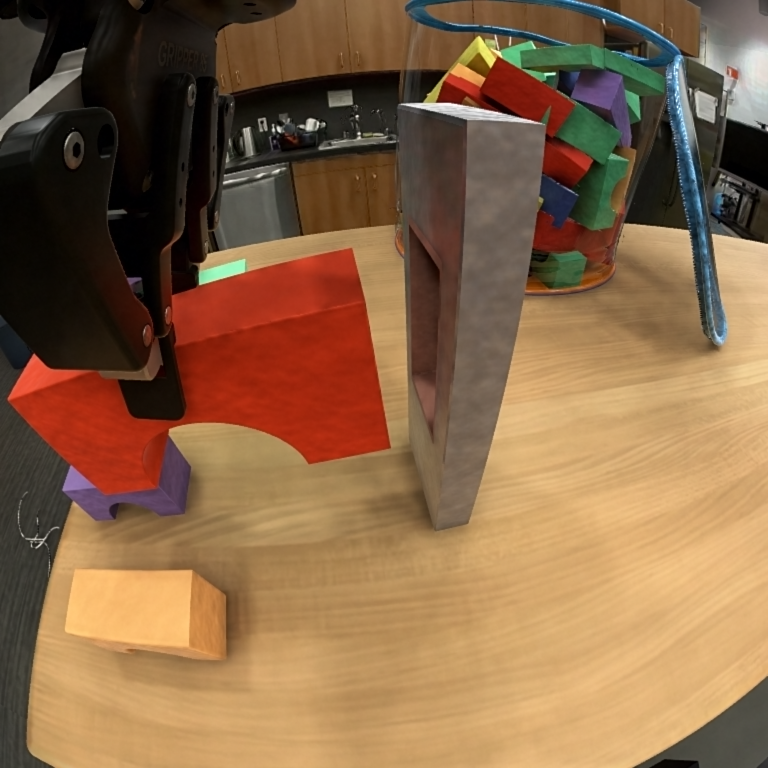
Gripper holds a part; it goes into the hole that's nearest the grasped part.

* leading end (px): (372, 355)
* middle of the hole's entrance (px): (422, 336)
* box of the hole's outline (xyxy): [408, 223, 439, 436]
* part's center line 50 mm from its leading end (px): (247, 381)
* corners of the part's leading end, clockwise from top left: (352, 246), (365, 301), (391, 449), (377, 387)
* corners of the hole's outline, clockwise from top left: (408, 223), (439, 270), (432, 436), (412, 375)
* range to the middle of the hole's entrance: 14.3 cm
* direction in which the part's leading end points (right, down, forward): [0.98, -0.20, 0.04]
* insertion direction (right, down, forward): [0.98, -0.17, 0.08]
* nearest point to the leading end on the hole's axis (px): (371, 344)
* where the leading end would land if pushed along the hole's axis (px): (422, 347)
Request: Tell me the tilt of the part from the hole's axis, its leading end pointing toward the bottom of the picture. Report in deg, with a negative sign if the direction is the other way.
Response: -2
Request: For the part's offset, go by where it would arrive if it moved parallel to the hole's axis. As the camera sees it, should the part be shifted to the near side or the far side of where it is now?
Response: the near side
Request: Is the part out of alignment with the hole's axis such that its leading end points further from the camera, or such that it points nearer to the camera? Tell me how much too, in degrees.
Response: nearer, 2°
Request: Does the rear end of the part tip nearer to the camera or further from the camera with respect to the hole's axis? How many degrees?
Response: further, 2°
